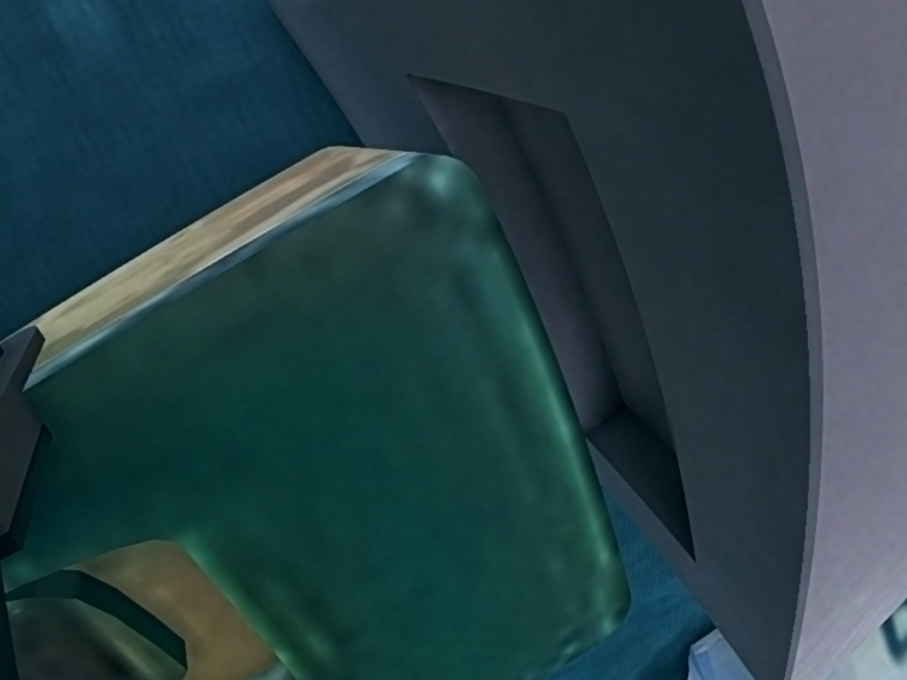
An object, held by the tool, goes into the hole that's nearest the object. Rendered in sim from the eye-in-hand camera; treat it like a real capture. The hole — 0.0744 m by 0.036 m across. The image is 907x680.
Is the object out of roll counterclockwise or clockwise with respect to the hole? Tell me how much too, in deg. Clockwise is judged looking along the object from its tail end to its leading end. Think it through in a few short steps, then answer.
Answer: Across its leading end, its midline runs from [397, 144] to [576, 547]
Matched to the hole, that would run from [414, 148] to [561, 531]
So it's rolled about 8° counterclockwise
Answer: 8° counterclockwise

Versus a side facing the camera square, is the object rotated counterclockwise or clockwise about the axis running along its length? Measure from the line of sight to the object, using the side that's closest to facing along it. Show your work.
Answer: Across its leading end, its midline runs from [397, 144] to [576, 547]
Square to the camera, that would run from [367, 178] to [639, 596]
So it's rolled about 35° clockwise
Answer: clockwise

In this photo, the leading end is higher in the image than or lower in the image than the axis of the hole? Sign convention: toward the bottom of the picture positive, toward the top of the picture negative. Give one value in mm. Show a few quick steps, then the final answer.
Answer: Leading end at [512, 381], hole at [583, 335]
Gap along the axis ≈ 11.5 mm
Pushed straight in, it lands at [580, 331]
Its miss has a component of 5.4 px toward the top of the picture
Scale that way ≈ 7.52 px/mm
Offset = 5.4 / 7.52 = 0.7 mm
Answer: -0.7

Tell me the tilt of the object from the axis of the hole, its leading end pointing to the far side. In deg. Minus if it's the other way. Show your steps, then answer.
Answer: Leading end at [512, 381]
50 mm back along its center line: [188, 583]
If it were straight, that would be at [202, 580]
The difference has a component of 16.5 px to the near side
At about 2.86 px/mm, that's 16.5 / 2.86 = 5.8 mm
Its tail end leans asin(5.8 / 50) = 7° that way, so its leading end points to the far side
Answer: 7

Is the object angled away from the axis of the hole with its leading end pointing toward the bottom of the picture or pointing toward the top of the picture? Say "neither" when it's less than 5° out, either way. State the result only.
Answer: neither

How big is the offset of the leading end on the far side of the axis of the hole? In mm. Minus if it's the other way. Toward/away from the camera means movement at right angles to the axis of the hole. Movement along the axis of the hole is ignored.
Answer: -0.2
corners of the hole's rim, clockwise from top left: [404, 72], [564, 112], [696, 563], [582, 434]
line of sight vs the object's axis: 75°
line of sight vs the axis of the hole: 75°
